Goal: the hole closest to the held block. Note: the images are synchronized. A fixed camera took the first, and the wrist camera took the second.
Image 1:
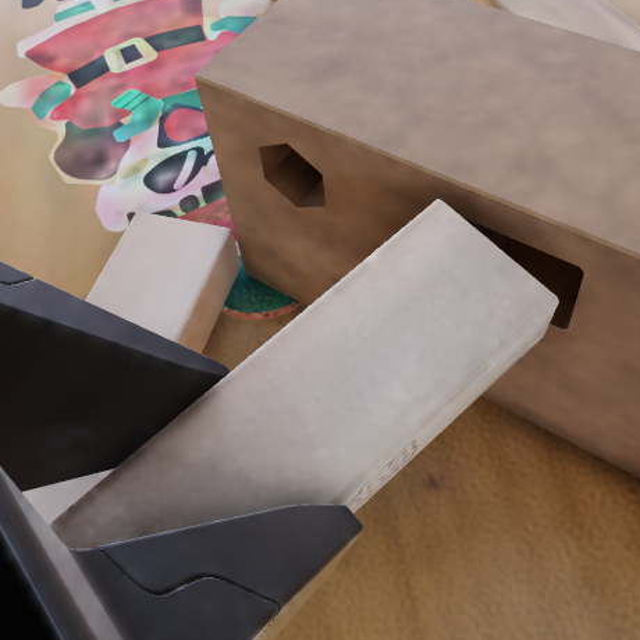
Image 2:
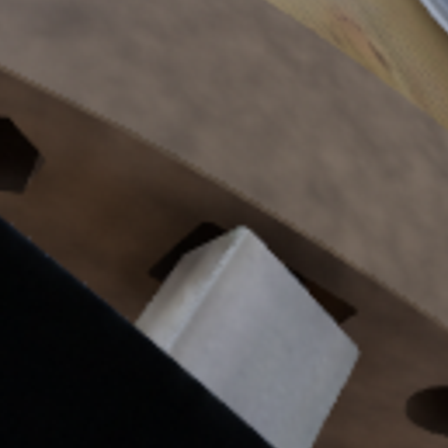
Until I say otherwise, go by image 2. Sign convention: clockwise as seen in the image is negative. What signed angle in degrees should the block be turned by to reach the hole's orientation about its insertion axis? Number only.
8
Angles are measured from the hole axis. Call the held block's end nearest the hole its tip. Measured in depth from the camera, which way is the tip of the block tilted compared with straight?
Away from the camera
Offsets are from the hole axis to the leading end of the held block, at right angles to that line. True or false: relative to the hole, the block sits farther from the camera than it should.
False
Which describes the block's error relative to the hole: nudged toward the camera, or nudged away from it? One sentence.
It's nudged toward the camera.
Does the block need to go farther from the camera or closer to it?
Farther from the camera, by 4 mm.
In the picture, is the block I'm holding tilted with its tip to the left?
No
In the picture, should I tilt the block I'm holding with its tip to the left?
Yes
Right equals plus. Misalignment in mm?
3 mm
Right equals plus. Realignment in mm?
-3 mm
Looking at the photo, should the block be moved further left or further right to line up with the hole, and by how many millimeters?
Further left, 3 mm
